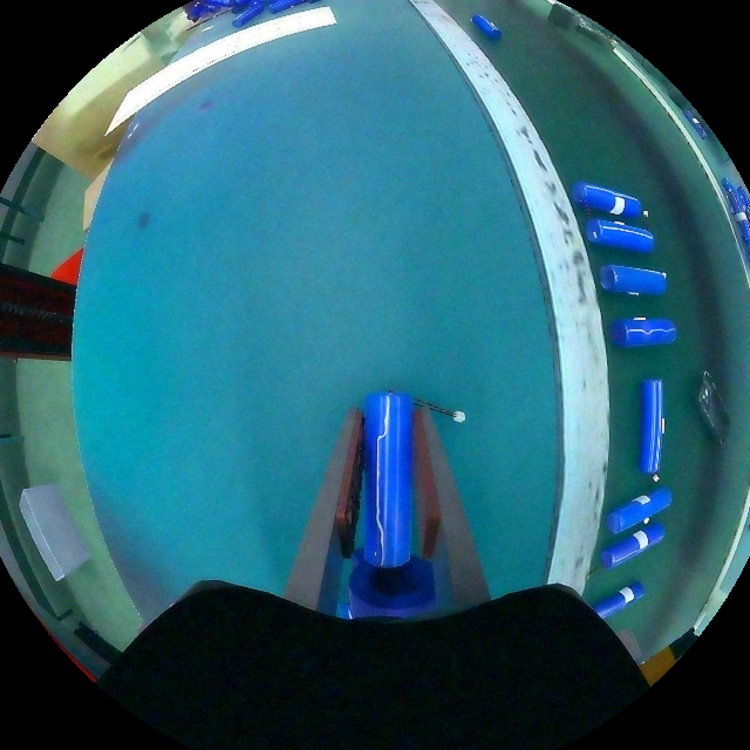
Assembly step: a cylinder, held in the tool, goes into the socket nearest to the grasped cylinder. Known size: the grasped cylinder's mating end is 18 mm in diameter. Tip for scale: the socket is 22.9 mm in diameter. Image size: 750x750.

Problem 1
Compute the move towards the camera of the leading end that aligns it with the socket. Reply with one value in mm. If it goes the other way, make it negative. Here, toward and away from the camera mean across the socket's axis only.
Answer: 0
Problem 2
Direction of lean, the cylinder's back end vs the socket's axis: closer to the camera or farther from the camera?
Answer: Farther
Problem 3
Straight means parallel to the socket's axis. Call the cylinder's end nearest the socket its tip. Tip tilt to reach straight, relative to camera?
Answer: 8° away from the camera.
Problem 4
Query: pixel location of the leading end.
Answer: x=387, y=558
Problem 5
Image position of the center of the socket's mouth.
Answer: x=396, y=578
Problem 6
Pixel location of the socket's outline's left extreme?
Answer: x=368, y=578
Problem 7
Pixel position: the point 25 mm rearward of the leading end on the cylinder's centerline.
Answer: x=388, y=502
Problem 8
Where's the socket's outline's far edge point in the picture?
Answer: x=395, y=563
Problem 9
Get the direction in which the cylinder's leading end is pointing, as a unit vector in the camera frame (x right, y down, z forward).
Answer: [-0.01, 0.99, -0.16]
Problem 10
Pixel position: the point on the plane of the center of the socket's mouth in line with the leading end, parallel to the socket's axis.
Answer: x=387, y=578
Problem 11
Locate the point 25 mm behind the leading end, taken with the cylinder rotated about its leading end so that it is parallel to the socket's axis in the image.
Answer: x=387, y=505
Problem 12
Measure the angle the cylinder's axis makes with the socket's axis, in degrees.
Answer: 8
